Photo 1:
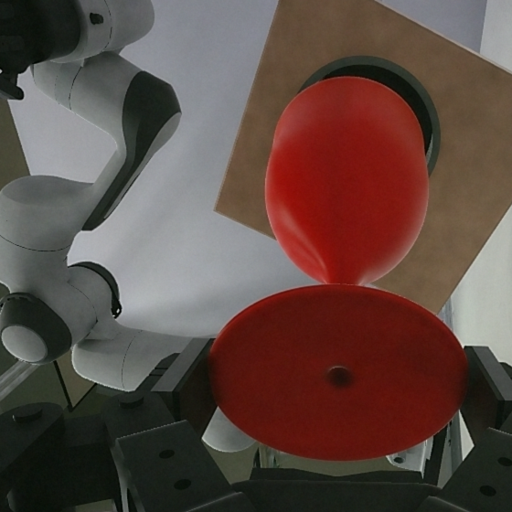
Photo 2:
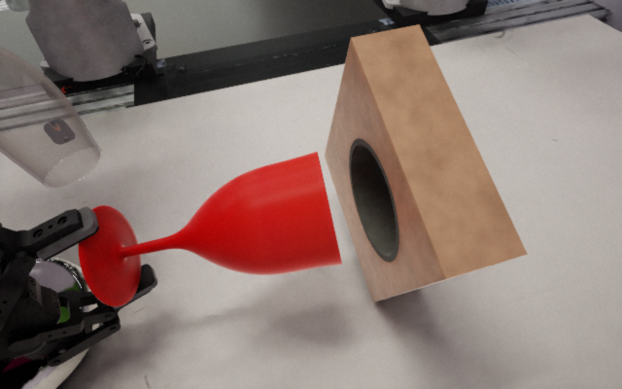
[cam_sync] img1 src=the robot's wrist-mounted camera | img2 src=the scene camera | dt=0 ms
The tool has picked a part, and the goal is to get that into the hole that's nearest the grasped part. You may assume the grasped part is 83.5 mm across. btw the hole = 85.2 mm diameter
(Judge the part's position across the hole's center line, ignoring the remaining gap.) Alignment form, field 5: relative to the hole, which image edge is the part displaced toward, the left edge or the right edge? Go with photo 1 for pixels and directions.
Left edge
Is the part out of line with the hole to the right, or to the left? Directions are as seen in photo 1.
left
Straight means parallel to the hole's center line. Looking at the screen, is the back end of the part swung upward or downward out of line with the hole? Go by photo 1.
downward
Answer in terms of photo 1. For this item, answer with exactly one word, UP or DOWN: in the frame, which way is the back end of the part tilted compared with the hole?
DOWN
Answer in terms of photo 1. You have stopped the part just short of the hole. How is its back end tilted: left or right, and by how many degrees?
Right, 7°
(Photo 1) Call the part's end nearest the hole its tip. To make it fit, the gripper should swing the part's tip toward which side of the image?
Right
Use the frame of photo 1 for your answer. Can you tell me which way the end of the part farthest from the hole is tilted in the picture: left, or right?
Right
